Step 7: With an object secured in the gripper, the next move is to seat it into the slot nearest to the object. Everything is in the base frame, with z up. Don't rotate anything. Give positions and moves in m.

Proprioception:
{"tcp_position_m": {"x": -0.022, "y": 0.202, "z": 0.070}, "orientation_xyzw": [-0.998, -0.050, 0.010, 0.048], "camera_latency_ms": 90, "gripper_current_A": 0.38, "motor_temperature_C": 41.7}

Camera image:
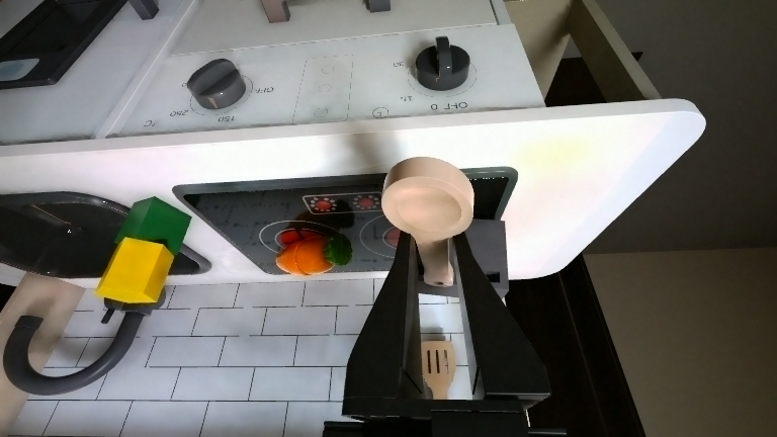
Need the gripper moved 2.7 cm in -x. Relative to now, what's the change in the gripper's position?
{"x": -0.027, "y": 0.000, "z": 0.000}
